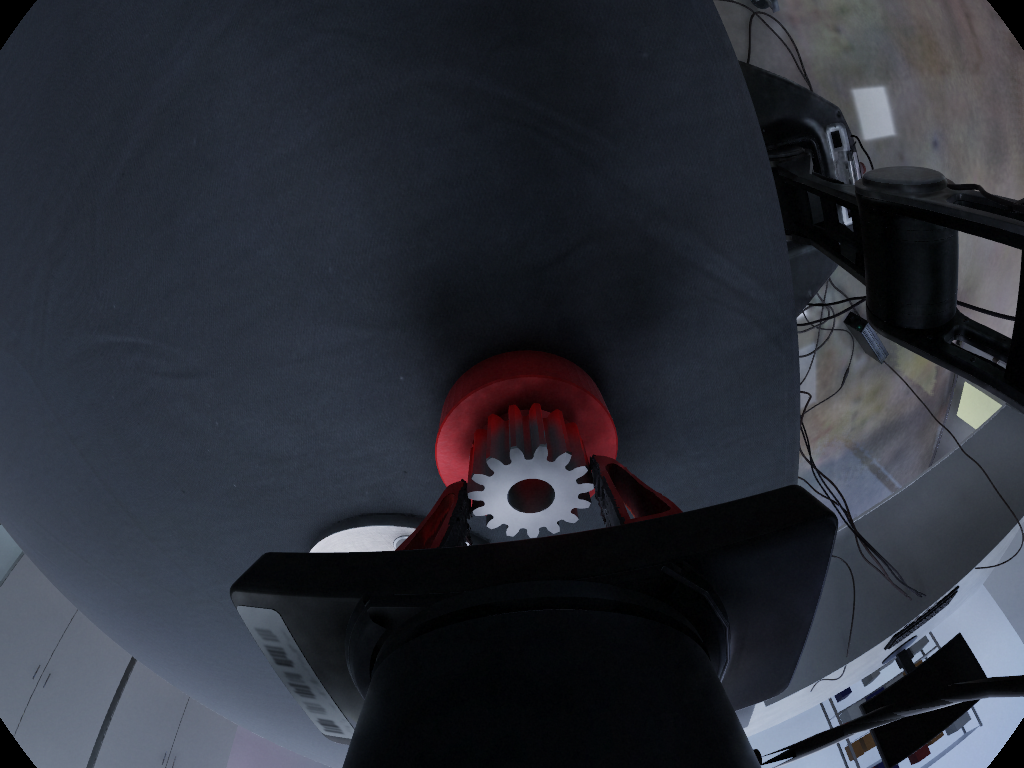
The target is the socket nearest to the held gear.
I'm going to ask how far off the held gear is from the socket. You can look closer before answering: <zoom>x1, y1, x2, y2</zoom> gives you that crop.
<zoom>450, 330, 690, 570</zoom>
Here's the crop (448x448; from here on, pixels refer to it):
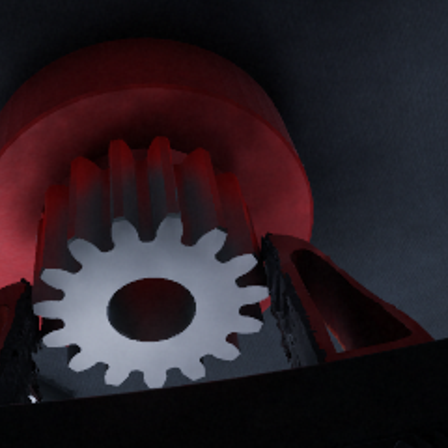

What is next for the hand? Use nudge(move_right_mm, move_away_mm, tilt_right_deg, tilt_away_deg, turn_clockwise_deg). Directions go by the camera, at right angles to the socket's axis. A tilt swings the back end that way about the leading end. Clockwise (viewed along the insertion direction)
nudge(-0.2, 6.0, 1, 0, 0)

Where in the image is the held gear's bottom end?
(144, 225)

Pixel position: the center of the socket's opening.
(144, 239)

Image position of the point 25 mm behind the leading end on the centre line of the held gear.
(151, 309)

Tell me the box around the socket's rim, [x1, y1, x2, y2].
[36, 147, 251, 317]

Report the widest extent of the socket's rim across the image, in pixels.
216 px

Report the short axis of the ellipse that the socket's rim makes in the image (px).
168 px

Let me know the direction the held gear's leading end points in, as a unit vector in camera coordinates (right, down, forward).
[-0.02, -0.47, 0.88]

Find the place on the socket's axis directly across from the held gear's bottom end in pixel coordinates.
(145, 248)

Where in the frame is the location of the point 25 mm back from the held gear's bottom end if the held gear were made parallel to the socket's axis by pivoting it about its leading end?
(153, 309)

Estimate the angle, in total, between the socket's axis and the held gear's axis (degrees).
1°
